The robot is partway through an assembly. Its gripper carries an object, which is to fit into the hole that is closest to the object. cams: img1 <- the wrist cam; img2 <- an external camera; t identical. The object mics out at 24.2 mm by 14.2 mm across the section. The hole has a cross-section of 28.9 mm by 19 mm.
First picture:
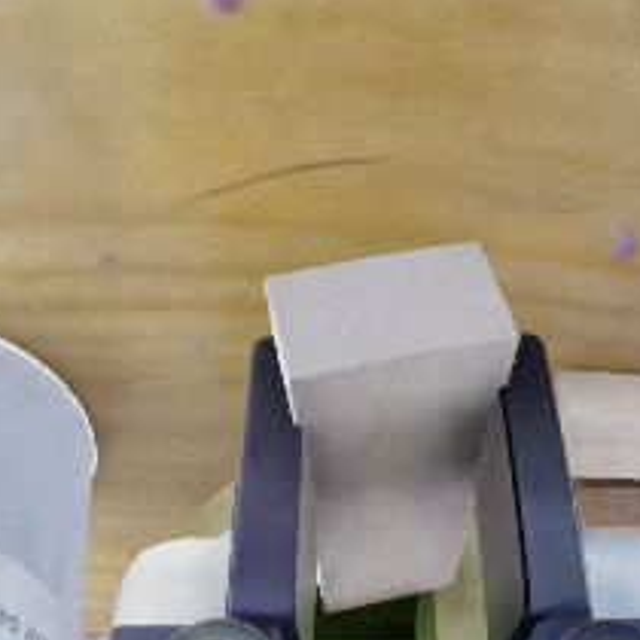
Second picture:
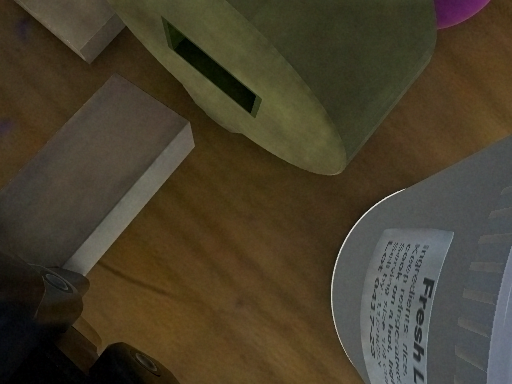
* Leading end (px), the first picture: (380, 565)
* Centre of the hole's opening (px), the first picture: (357, 608)
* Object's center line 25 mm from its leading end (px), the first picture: (382, 509)
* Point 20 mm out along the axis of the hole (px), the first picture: (358, 556)
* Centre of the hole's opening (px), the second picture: (211, 71)
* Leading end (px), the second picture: (156, 110)
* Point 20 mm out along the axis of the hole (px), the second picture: (163, 127)
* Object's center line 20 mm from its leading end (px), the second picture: (106, 166)
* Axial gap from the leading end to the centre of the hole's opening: 17.6 mm
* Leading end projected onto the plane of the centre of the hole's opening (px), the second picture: (199, 60)
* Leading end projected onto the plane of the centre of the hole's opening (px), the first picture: (377, 609)
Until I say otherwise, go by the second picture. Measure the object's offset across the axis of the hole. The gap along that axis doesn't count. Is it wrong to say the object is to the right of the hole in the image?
Yes
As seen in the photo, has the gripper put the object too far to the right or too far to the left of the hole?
It has put it too far to the left.
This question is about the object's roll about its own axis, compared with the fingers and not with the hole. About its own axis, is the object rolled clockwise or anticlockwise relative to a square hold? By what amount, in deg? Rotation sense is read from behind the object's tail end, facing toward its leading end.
12.9 deg anticlockwise
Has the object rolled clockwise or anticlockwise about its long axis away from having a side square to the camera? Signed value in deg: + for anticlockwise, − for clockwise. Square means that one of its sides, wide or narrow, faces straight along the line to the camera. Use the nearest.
26.5
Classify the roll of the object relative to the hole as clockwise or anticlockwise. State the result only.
Anticlockwise
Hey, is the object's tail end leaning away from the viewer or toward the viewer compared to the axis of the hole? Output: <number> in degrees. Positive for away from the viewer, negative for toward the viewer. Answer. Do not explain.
-10.8
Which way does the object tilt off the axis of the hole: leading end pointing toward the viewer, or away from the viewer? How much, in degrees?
10.8 deg away
